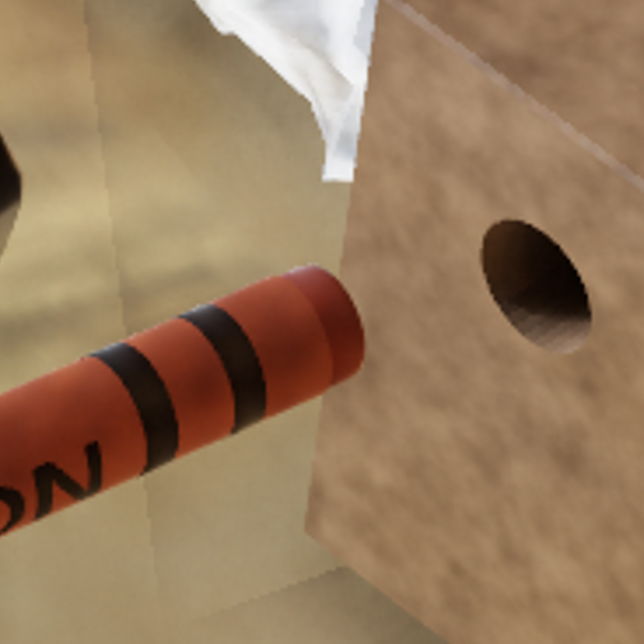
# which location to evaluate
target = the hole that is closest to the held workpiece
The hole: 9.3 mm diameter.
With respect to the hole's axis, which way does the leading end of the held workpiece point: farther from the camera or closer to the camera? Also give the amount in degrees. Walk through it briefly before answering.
If it were straight, the held workpiece would be seen about 56° from end-on
It's seen about 62° from end-on
Its tail end leans 62 - 56 = 6° farther from the camera, so its leading end points closer to the camera
So: closer, 6°
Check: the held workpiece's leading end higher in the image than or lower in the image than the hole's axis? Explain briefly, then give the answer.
Leading end at (334, 318), hole at (535, 286)
Gap along the axis ≈ 14.9 mm
Pushed straight in, it lands at (501, 208)
Its miss has a component of 84.3 px up in the image
Scale that way ≈ 16.19 px/mm
Offset = 84.3 / 16.19 = 5.2 mm
So: higher
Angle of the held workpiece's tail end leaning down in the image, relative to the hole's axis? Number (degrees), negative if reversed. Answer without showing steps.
-9
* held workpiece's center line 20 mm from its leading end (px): (64, 437)
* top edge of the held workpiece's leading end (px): (307, 263)
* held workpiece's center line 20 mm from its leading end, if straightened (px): (103, 471)
